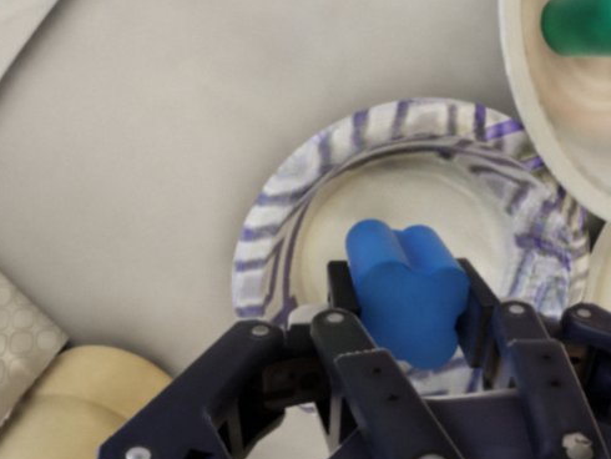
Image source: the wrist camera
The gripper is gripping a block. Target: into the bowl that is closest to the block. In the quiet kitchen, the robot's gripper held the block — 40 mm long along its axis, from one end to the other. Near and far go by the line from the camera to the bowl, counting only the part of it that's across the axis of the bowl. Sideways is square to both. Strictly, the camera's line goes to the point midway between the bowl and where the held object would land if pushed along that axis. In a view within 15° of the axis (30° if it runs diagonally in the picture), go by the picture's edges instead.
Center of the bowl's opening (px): (426, 298)
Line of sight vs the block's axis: 25°
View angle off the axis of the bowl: 29°
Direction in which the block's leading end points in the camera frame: [0.02, -0.22, 0.98]
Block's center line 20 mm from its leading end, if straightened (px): (397, 290)
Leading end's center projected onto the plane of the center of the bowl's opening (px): (388, 265)
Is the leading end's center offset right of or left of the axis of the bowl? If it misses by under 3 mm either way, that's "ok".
Left
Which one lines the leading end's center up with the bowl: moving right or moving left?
Right
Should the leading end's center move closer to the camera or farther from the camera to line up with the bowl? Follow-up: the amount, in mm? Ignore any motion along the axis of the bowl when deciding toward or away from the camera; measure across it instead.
20 mm farther
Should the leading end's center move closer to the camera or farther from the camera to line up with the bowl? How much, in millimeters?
20 mm farther
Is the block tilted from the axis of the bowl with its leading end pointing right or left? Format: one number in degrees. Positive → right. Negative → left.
-1
